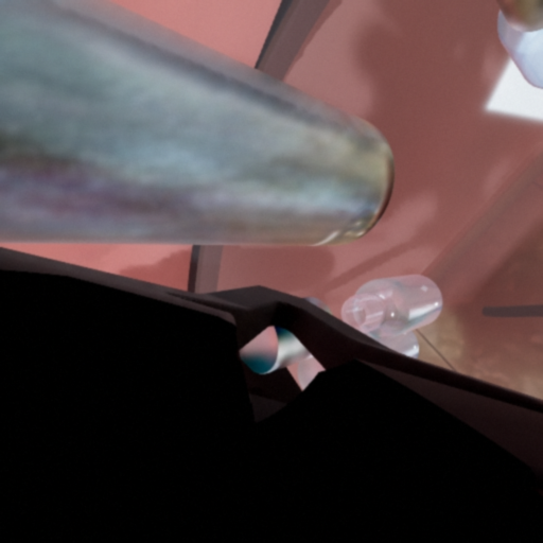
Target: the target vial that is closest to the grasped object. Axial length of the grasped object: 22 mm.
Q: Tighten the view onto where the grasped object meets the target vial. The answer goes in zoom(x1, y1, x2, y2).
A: zoom(200, 190, 410, 400)
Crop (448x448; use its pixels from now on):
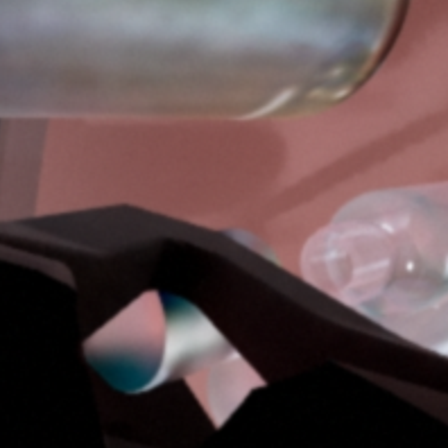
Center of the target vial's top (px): (330, 266)
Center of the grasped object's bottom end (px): (238, 290)
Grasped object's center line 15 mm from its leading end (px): (158, 309)
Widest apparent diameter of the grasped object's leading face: 125 px
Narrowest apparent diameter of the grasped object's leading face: 93 px
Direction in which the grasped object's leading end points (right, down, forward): [0.72, -0.05, 0.69]
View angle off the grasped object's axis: 41 deg
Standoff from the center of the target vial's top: 29.6 mm
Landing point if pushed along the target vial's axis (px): (355, 261)

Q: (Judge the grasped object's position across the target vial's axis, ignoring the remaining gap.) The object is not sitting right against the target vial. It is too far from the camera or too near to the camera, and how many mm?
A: Too near to the camera, by 4.8 mm.

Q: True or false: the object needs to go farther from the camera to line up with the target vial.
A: True

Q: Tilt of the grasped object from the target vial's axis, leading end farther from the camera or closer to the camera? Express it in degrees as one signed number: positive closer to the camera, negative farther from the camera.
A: +1
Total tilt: 1 deg
